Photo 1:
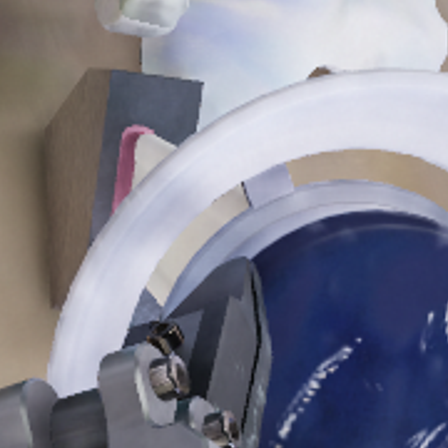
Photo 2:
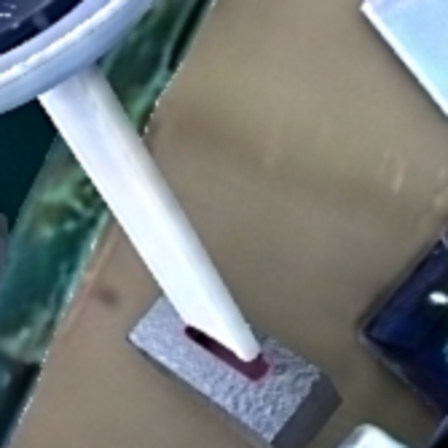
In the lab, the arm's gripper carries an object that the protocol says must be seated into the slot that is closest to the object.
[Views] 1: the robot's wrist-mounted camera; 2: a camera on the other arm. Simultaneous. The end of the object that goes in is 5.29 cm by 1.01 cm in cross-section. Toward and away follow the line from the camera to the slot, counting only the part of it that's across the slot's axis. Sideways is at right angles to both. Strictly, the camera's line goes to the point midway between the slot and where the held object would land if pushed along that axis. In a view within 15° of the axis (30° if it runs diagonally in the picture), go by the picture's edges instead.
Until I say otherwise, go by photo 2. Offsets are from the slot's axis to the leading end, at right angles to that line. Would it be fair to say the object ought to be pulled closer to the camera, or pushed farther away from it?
pushed
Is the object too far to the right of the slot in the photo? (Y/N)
Y
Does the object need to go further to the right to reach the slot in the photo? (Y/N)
N
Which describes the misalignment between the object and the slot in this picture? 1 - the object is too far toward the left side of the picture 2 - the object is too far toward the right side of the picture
2
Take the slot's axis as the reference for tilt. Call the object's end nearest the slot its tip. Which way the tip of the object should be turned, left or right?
It should be turned to the right.
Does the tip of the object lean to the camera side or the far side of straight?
It leans to the camera side, by 6°.
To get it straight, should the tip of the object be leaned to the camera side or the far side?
Lean it 6° to the far side.
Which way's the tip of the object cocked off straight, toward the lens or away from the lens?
Toward
